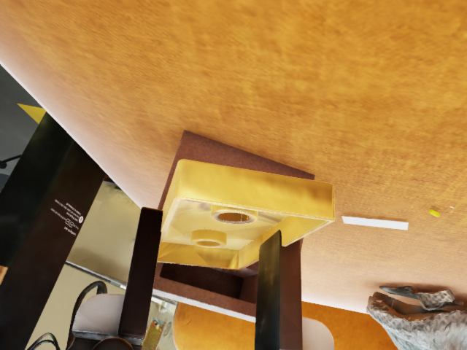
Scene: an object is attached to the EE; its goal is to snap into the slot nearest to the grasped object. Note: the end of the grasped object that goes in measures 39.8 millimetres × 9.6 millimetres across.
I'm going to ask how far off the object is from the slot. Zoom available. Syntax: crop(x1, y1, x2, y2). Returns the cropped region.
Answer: crop(50, 130, 270, 350)
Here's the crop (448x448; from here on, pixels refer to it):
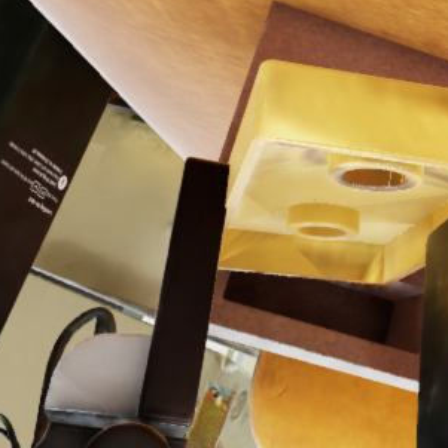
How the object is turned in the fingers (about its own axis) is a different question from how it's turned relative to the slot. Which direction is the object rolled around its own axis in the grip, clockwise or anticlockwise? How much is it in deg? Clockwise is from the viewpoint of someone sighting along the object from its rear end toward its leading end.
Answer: Anticlockwise, 2°
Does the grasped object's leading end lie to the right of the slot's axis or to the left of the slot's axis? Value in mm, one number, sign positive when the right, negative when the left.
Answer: -7.7
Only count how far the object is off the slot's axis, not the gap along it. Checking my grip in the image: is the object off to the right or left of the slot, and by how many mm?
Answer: Left, 7.7 mm
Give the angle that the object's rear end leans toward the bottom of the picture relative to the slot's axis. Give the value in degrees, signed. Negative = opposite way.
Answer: -3
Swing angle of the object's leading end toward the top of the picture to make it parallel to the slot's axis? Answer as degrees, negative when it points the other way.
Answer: +3
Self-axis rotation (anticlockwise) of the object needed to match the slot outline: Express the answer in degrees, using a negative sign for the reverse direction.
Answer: -10
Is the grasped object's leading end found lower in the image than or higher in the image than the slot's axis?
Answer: Higher
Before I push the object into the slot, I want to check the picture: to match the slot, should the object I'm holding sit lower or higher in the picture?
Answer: lower
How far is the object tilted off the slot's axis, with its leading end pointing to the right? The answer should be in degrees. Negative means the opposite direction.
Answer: 0
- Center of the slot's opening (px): (331, 294)
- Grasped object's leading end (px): (299, 254)
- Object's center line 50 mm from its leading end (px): (353, 199)
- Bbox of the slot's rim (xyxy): [222, 234, 433, 355]
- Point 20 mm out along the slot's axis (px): (352, 286)
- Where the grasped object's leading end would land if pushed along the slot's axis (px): (296, 256)
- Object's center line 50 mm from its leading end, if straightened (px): (353, 213)
